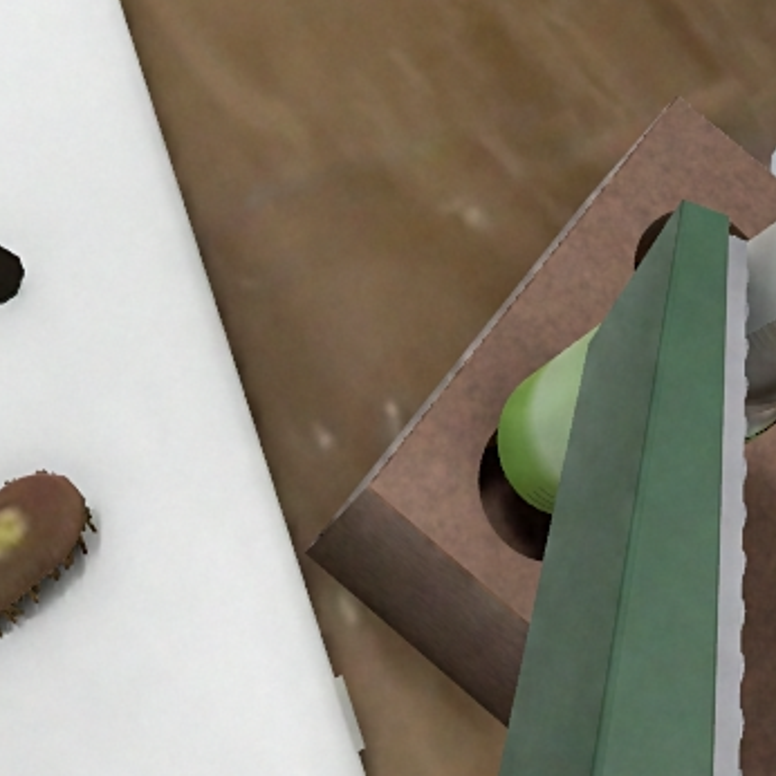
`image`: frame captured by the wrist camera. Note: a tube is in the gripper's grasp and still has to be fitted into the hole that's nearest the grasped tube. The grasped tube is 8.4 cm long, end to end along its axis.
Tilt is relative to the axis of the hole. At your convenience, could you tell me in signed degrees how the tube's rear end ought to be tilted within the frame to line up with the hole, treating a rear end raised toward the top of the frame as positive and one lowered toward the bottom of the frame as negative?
+3.7°
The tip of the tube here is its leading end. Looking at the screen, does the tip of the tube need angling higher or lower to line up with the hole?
Lower
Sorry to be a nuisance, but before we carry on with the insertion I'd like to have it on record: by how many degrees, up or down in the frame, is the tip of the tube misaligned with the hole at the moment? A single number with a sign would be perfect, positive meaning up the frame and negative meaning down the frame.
+3.7°
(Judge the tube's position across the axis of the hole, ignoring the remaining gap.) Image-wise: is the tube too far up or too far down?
Too far up
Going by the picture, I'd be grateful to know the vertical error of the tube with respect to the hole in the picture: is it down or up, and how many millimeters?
Up, 4.3 mm
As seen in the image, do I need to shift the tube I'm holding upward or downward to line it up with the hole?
downward
